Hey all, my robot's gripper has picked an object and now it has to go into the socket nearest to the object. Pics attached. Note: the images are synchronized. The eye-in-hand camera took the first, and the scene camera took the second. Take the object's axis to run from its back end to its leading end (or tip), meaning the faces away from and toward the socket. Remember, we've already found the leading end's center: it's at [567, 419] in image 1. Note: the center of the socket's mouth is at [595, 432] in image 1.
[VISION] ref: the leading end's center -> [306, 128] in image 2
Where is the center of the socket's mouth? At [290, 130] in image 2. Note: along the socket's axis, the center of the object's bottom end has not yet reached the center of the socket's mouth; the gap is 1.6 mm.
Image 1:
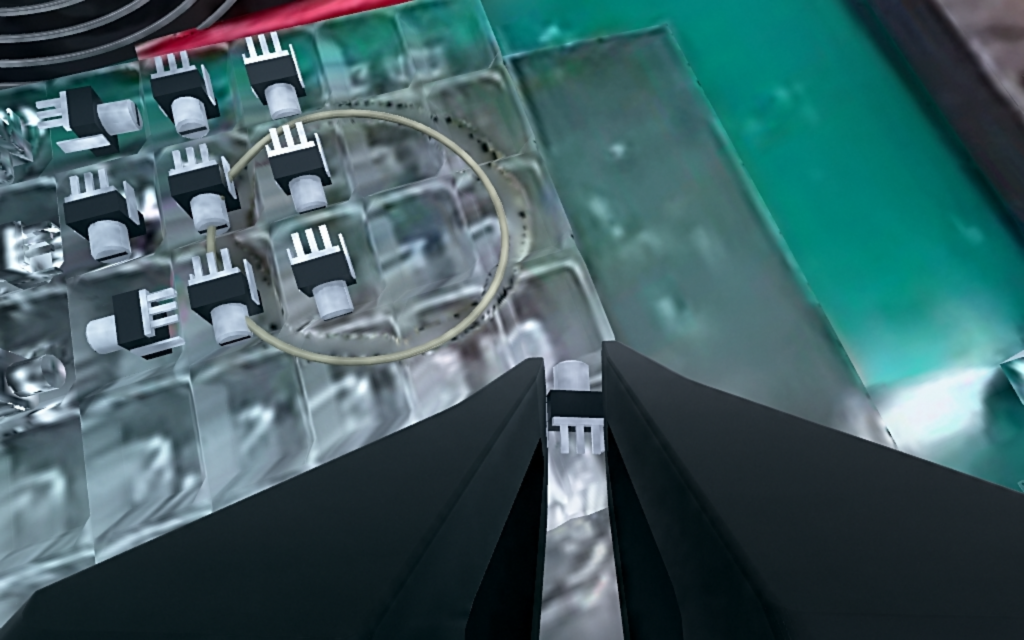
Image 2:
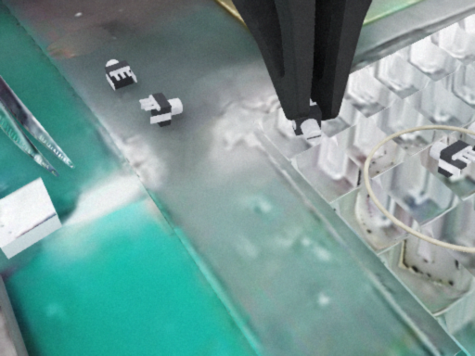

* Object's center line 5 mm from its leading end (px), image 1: [573, 411]
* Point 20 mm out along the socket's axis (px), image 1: [620, 411]
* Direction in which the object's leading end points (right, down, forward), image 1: [-0.13, 0.41, 0.90]
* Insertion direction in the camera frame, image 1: [-0.05, 0.34, 0.94]
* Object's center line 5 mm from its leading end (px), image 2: [306, 119]
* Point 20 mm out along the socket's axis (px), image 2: [294, 89]
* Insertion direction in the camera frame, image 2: [0.02, 0.65, 0.76]
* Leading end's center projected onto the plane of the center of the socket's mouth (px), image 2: [306, 131]
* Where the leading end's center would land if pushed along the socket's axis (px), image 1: [565, 420]

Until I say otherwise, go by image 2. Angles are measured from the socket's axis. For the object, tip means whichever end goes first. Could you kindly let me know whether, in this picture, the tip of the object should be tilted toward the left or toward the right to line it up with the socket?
The tip should be tilted toward the left.

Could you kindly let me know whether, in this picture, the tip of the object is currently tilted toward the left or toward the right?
The tip is tilted toward the right.

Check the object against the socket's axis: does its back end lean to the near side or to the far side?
Near side

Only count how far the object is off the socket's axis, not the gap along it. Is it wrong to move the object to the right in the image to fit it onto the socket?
Yes

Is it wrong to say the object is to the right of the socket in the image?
No
